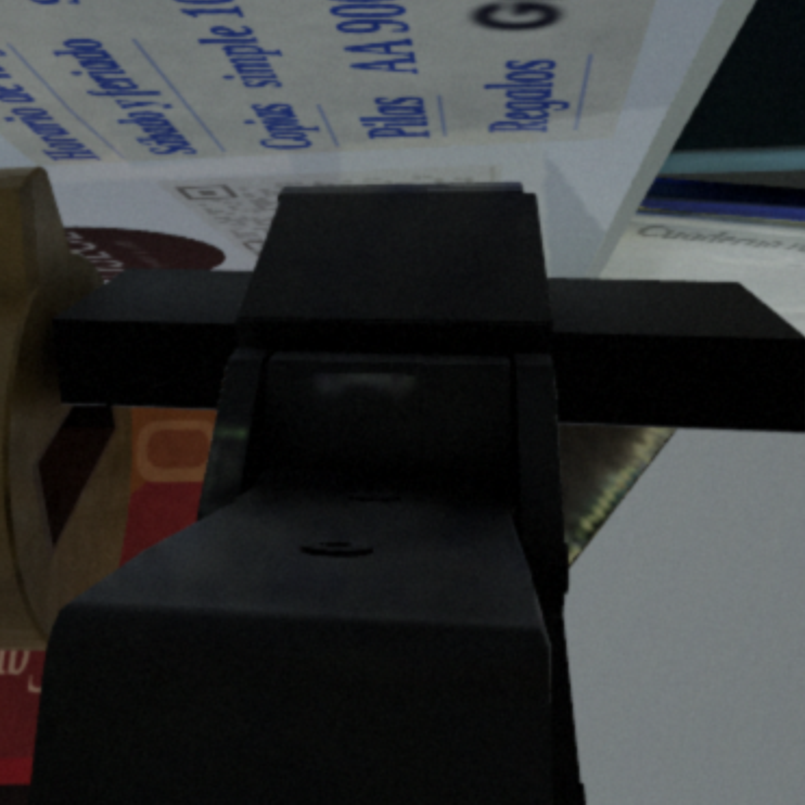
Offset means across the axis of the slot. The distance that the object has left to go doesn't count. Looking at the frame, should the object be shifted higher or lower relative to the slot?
Lower
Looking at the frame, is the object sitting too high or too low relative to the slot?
Too high
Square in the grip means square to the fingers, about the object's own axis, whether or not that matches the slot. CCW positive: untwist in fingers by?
+11°
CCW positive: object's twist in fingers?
-11°
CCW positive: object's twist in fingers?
-11°
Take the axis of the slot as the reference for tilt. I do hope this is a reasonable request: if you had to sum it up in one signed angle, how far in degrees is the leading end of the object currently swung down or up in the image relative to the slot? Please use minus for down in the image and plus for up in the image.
+3°
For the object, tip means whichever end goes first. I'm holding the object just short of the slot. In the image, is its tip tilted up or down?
Up
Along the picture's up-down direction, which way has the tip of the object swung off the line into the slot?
Upward
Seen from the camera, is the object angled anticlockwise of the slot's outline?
No
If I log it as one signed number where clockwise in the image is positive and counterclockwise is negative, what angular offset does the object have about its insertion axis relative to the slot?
9°
